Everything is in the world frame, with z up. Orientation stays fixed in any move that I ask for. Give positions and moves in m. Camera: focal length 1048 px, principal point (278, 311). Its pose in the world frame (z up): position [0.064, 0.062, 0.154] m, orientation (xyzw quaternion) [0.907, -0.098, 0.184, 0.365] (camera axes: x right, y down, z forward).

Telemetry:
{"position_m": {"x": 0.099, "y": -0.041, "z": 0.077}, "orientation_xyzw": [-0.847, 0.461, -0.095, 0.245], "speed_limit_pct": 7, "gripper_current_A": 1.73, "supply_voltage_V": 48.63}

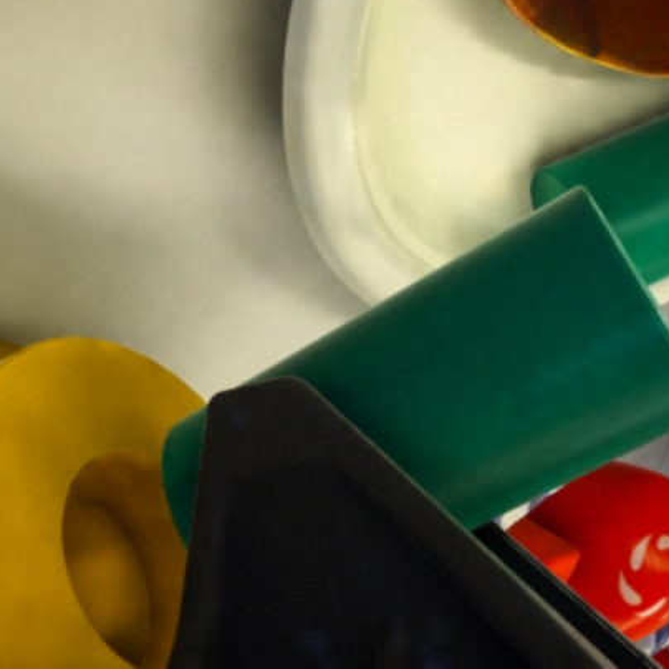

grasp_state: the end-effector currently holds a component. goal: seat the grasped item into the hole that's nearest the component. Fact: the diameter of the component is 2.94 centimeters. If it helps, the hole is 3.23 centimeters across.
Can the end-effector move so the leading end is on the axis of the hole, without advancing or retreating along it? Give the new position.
{"x": 0.100, "y": -0.042, "z": 0.077}
